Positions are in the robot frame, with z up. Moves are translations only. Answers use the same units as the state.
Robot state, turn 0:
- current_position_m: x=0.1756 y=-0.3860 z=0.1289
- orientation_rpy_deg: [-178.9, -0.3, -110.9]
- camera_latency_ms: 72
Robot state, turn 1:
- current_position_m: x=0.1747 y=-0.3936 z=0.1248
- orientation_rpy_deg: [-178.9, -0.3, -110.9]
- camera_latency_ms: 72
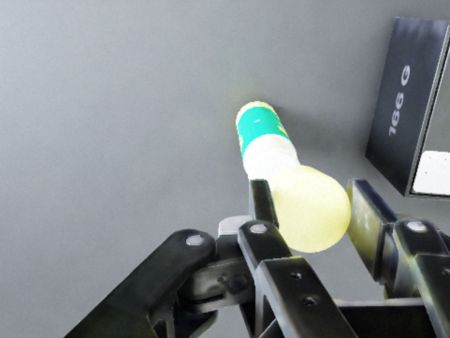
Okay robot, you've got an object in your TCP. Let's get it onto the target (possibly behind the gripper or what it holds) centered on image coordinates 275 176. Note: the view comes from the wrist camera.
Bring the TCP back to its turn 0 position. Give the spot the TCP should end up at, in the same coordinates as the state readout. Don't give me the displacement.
x=0.1756 y=-0.3860 z=0.1289
